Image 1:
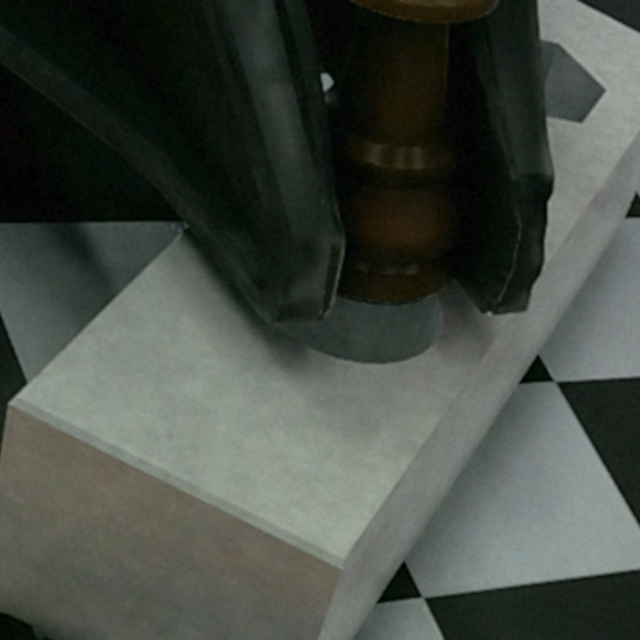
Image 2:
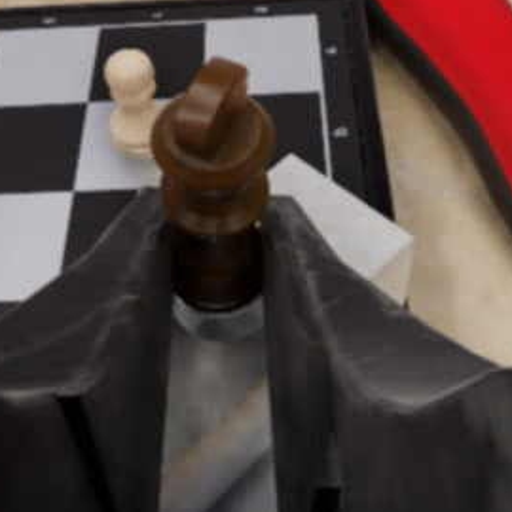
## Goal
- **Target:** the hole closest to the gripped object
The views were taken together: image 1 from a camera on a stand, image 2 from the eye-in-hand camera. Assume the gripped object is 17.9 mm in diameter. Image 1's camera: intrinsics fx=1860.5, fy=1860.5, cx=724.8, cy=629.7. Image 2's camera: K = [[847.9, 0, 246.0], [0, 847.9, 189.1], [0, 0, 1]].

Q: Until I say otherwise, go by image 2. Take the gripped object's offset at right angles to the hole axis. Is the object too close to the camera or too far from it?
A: Too far
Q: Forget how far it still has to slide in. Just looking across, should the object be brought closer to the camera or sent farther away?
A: closer
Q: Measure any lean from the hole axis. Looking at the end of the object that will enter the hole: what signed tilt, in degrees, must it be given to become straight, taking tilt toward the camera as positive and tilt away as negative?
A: 9.0°
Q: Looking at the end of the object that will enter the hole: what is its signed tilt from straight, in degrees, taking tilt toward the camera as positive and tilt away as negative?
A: -9.0°
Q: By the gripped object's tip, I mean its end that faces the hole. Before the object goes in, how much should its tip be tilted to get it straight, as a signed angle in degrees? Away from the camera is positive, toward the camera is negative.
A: -9.0°
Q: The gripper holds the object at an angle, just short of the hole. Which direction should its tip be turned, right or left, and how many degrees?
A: Right, 2.6 degrees
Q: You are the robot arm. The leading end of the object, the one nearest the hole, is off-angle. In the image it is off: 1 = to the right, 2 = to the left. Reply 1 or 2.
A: 2
